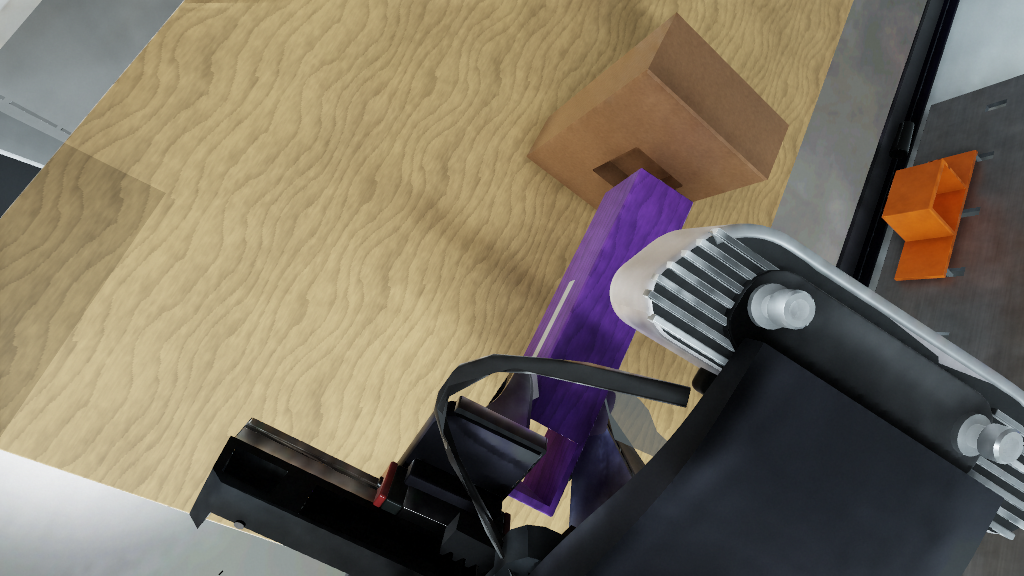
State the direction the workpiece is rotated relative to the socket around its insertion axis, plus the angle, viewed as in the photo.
counterclockwise, 9°

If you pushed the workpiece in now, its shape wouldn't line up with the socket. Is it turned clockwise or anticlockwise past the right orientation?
It's turned anticlockwise past it.

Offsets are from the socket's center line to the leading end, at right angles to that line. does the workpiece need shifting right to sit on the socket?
no

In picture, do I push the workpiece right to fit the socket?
No

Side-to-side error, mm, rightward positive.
8.7 mm

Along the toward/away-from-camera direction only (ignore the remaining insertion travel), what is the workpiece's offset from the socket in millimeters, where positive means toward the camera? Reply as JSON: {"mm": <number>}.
{"mm": 7.6}

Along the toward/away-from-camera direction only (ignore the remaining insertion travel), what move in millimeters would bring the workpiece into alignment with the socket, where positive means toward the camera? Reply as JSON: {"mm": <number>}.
{"mm": -7.6}

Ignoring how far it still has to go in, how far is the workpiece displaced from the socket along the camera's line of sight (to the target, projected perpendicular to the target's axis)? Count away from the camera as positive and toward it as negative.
-7.6 mm
